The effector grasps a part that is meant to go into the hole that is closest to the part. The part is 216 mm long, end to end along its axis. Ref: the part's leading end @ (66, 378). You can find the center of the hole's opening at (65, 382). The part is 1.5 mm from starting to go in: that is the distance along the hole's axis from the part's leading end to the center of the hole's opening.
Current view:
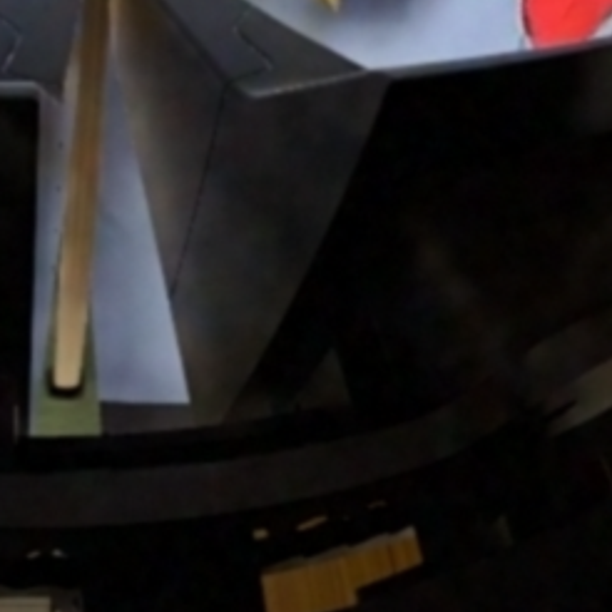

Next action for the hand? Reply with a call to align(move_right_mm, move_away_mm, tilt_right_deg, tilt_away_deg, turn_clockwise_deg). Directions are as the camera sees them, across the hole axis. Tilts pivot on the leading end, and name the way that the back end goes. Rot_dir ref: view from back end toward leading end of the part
align(0.1, -0.7, 7, -5, 0)
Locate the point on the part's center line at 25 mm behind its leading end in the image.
(70, 328)
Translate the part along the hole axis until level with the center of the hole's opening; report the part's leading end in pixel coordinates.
(65, 380)
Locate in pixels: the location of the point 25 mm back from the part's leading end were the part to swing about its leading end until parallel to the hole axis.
(80, 339)
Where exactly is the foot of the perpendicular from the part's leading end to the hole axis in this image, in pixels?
(65, 380)
